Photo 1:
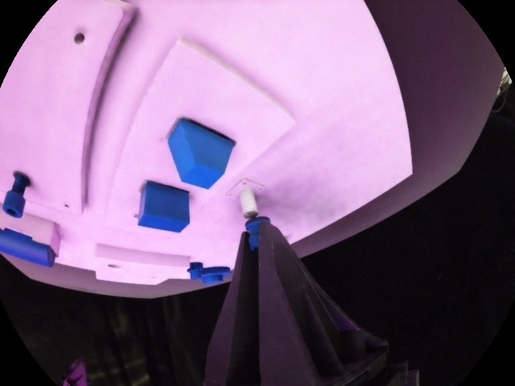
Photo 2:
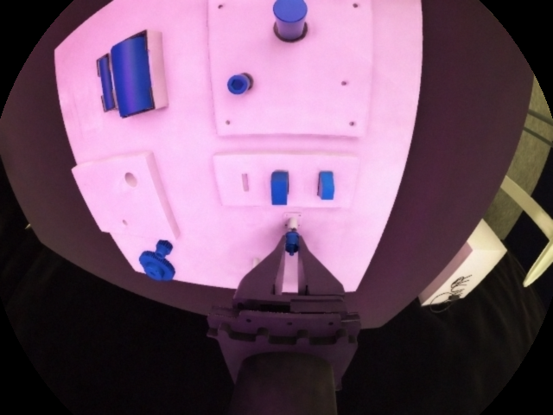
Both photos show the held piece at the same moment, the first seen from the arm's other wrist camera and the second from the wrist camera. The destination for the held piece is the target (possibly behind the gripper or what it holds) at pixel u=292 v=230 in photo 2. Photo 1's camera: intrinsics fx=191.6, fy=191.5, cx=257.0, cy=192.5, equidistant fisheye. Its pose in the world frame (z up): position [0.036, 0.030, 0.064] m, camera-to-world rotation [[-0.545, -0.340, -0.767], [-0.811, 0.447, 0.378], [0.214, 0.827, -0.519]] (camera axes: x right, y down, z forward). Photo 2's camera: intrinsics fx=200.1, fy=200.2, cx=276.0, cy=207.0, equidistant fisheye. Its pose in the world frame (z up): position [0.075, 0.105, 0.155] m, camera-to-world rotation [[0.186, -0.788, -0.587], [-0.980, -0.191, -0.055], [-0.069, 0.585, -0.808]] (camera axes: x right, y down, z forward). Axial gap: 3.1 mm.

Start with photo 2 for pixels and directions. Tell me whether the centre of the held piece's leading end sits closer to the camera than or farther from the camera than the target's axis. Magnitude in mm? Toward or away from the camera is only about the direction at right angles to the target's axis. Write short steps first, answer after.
Photo 2: leading end at (292, 236), target at (292, 230)
Photo 1: leading end at (257, 221), target at (251, 215)
Let g be the gap along the axis, d the offset away from photo 2's camera, and s the offset to the right in photo 2
s ≈ -0.1 mm
In photo 2 it looks 5.0 mm out along the axis: 0.68 g + 0.74 d = 5.0
In photo 1 it looks 2.6 mm across the axis (right is positive): 0.69 d + 0.73 s = 2.6
Solving: g = 3.1 mm, d = 3.9 mm
=> Farther, 3.9 mm
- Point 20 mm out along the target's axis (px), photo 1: (259, 250)
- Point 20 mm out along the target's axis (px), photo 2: (292, 247)
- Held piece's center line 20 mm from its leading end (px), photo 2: (291, 253)
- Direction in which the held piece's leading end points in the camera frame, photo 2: [0.08, -0.59, 0.80]
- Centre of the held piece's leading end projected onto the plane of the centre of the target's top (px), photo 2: (292, 234)
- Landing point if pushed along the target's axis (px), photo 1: (256, 216)

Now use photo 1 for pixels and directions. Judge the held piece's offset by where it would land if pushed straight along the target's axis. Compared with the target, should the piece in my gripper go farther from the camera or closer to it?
It should go closer to the camera.

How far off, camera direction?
3.0 mm too far from the camera.

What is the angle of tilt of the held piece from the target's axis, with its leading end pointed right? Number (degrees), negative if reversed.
0
